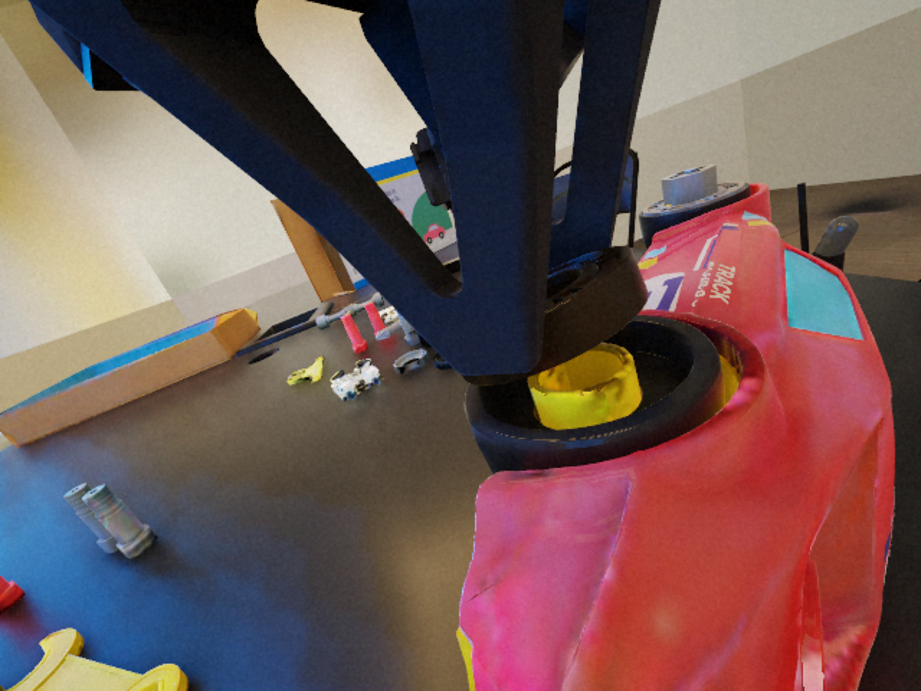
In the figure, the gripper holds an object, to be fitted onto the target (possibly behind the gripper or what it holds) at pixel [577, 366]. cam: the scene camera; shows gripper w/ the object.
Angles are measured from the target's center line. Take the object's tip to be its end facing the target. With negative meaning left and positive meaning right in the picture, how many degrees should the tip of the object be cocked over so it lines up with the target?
-10°
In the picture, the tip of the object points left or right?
right
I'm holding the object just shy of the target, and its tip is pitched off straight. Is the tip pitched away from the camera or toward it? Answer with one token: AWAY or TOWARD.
TOWARD
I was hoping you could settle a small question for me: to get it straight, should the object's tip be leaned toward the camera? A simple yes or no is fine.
No
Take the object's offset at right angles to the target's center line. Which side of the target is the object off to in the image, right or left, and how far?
Left, 3.5 mm
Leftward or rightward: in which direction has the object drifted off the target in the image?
Leftward
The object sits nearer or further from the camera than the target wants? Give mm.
Further, 4.1 mm.
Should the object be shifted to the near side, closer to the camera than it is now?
Yes
